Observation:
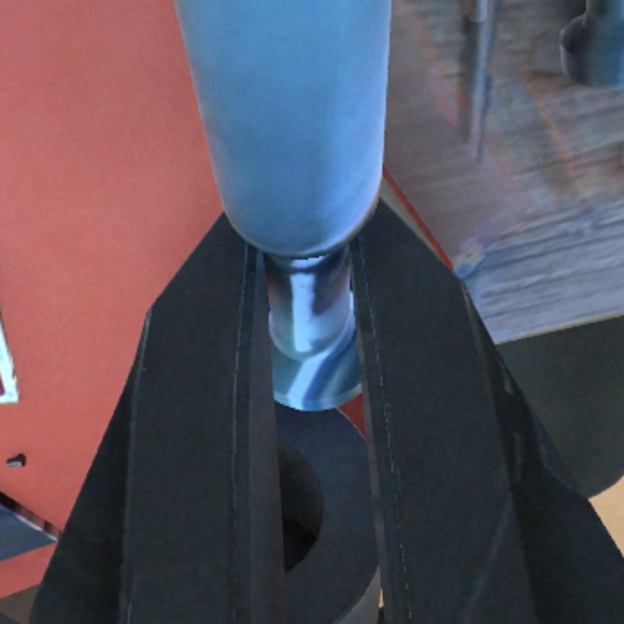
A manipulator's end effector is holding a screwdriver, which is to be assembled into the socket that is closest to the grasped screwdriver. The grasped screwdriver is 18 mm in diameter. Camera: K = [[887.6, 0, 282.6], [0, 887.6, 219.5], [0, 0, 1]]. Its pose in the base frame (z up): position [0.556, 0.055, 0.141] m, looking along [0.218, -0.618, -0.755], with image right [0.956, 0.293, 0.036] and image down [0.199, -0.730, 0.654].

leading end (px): x=313, y=345
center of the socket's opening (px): x=249, y=505
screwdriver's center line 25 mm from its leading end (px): x=308, y=256
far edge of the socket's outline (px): x=238, y=434
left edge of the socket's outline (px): x=174, y=519
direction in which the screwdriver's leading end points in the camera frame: [0.05, 0.49, 0.87]
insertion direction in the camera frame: [0.07, 0.57, 0.82]
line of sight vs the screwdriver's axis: 21°
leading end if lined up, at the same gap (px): x=242, y=483
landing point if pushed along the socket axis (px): x=315, y=374
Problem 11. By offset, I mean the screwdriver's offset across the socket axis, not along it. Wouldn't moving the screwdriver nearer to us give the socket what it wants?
Yes
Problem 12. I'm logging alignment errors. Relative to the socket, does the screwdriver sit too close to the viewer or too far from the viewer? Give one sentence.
It sits too far from the viewer.
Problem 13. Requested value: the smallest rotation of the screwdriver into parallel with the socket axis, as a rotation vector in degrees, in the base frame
[-5, -2, 1]
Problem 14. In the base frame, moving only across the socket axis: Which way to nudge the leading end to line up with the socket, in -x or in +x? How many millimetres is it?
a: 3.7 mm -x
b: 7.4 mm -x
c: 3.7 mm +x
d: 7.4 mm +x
b
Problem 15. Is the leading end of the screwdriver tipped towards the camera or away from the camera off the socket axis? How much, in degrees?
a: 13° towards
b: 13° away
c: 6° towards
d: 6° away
d
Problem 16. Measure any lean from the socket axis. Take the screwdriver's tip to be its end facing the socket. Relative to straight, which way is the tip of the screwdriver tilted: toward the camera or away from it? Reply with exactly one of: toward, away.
away
